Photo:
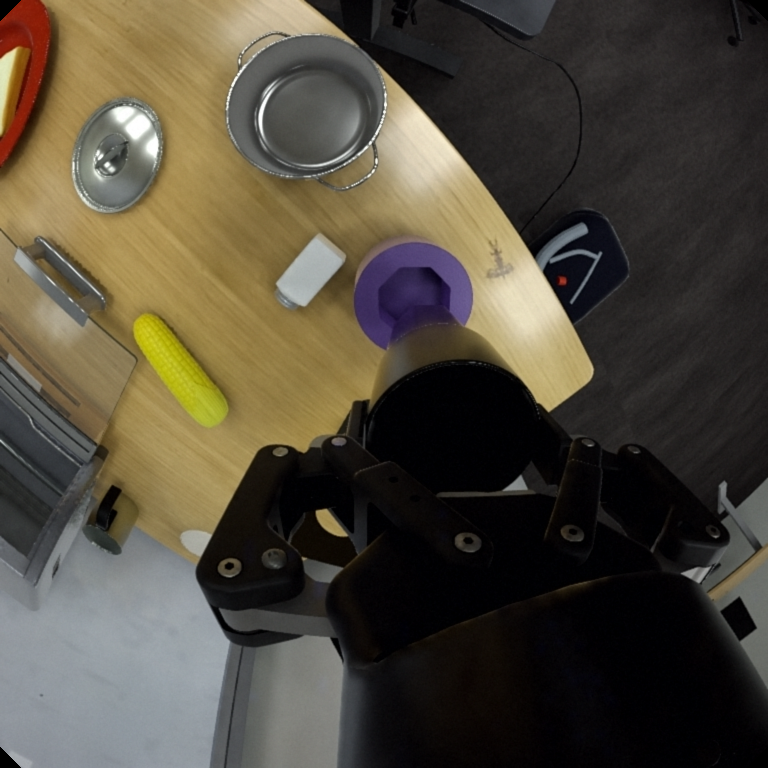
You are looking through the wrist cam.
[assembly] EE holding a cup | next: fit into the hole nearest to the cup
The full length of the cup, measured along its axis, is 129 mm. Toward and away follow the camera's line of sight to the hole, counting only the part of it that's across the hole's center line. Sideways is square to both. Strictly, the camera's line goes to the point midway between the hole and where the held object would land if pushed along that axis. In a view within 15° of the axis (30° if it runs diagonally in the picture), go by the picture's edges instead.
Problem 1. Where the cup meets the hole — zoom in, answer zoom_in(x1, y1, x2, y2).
zoom_in(220, 110, 590, 480)
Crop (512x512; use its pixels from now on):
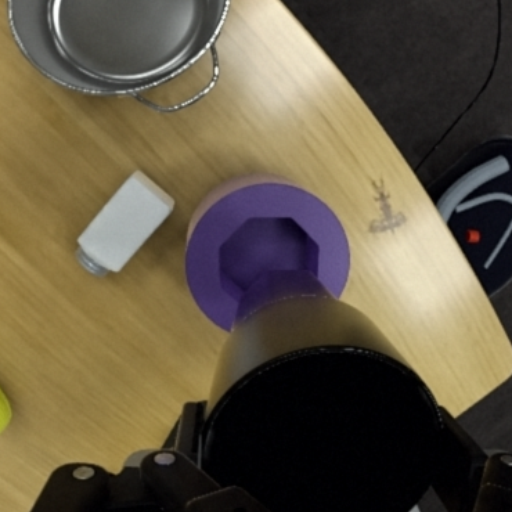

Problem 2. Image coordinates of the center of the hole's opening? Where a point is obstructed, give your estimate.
(269, 265)

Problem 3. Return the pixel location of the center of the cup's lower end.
(287, 315)

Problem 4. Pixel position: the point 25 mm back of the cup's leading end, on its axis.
(292, 333)

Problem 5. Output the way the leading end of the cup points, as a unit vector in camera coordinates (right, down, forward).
[0.02, -0.45, 0.89]

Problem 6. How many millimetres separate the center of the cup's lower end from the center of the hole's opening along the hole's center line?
Hard to tell from this far: roughly 43 to 75 mm. A closer look would settle it.

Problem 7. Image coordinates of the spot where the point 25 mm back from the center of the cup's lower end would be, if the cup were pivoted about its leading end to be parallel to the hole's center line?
(295, 336)

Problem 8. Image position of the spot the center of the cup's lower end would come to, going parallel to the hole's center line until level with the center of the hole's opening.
(274, 284)

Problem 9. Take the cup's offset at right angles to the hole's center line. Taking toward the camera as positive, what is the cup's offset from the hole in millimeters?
-12 mm

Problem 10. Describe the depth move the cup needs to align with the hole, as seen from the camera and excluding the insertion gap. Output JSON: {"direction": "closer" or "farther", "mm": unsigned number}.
{"direction": "closer", "mm": 12}

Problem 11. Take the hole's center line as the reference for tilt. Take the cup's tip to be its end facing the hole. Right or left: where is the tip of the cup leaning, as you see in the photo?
right

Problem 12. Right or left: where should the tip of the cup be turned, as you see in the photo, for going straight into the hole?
left

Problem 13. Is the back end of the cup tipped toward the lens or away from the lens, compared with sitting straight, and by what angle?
Toward the lens, 5°

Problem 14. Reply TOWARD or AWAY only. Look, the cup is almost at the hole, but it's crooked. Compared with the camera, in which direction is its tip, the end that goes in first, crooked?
AWAY

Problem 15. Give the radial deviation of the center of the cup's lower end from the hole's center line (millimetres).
12
